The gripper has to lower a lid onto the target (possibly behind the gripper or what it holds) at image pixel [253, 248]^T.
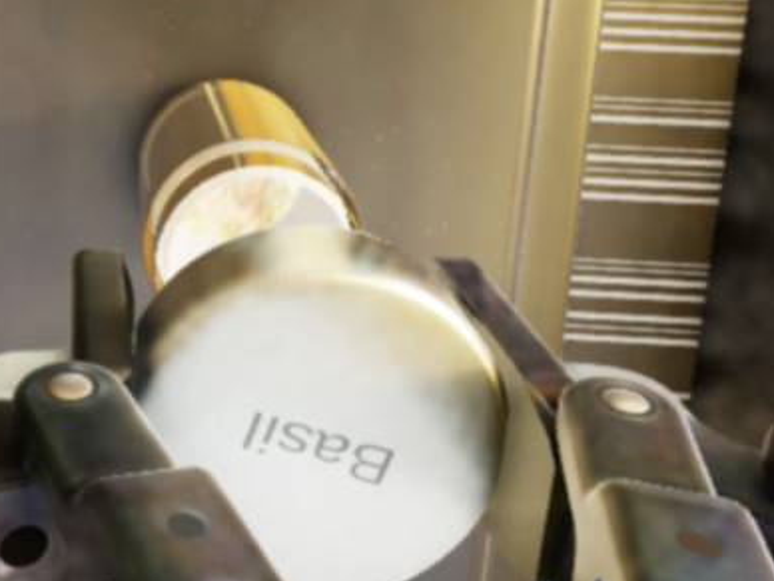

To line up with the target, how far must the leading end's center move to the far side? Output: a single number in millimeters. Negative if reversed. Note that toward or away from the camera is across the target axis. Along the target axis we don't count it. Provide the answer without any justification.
10.0

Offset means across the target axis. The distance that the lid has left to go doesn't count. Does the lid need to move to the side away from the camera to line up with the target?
Yes

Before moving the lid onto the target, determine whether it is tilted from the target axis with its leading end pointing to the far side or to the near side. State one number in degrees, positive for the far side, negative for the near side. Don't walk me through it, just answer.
-7

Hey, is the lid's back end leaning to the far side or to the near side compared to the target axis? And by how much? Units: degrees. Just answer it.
Far side, 7 degrees

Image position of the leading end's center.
x=296, y=385

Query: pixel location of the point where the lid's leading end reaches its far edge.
x=344, y=527

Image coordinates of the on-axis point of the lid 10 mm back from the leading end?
x=311, y=430

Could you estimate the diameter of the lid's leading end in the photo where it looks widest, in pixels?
355 px

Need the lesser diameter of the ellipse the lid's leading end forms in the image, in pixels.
309 px

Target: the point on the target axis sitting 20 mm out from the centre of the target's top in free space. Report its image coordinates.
x=265, y=282

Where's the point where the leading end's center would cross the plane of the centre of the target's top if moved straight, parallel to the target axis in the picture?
x=235, y=203

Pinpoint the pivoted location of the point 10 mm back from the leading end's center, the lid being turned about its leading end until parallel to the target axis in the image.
x=308, y=421
